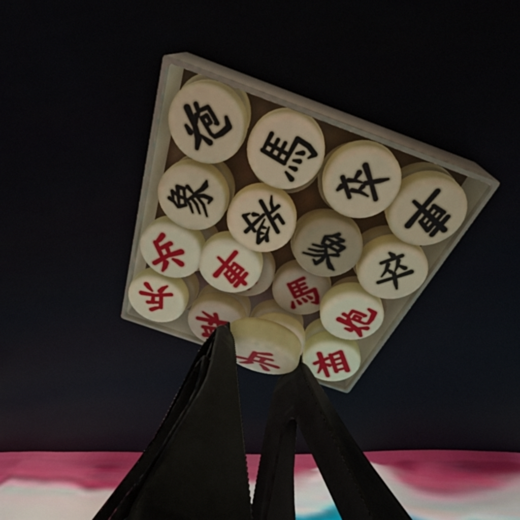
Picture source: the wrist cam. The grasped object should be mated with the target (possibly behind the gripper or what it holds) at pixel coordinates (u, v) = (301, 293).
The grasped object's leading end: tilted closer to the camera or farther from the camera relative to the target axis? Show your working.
Leading end at (265, 335)
10 mm back along its center line: (257, 361)
If it were straight, that would be at (261, 355)
The difference has a component of 7.7 px farther from the camera
At about 2.15 px/mm, that's 7.7 / 2.15 = 3.6 mm
Its tail end leans asin(3.6 / 10) = 21° that way, so its leading end points closer to the camera
Answer: closer
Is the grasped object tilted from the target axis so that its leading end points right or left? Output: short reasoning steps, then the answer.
Leading end at (265, 335)
10 mm back along its center line: (257, 361)
If it were straight, that would be at (261, 355)
The difference has a component of 3.5 px left
At about 3.02 px/mm, that's 3.5 / 3.02 = 1.2 mm
Its tail end leans asin(1.2 / 10) = 7° that way, so its leading end points right
Answer: right
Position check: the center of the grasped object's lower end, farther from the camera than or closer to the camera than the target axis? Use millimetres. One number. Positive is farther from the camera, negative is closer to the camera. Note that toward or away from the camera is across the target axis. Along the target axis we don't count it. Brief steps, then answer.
Leading end at (265, 335), target at (301, 293)
Gap along the axis ≈ 38.1 mm
Pushed straight on, it lands at (274, 275)
Its miss has a component of 15.2 px closer to the camera
Scale that way ≈ 1.86 px/mm
Offset = 15.2 / 1.86 = 8.2 mm
Answer: -8.2
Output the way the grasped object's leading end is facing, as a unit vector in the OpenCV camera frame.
[0.25, -0.77, 0.59]
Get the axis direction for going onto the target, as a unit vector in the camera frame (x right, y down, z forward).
[0.13, -0.52, 0.85]
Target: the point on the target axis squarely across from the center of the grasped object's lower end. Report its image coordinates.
(297, 356)
